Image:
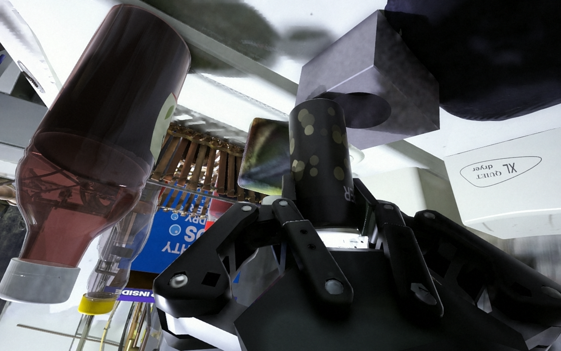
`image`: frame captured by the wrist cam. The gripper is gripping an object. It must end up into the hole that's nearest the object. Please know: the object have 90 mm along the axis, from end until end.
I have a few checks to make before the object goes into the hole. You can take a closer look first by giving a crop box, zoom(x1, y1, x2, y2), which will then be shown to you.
zoom(120, 50, 390, 320)
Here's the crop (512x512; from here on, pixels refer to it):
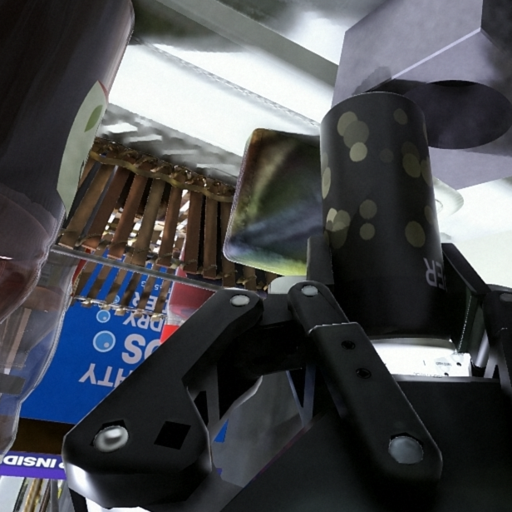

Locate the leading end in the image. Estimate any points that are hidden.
(370, 122)

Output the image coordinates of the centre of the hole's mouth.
(450, 118)

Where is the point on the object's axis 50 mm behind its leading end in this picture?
(383, 241)

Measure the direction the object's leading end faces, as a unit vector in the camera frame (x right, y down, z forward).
[-0.04, -0.93, 0.35]

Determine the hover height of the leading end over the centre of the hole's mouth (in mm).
6 mm

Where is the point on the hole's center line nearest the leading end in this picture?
(449, 131)

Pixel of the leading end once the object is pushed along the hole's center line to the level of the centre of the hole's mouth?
(372, 110)
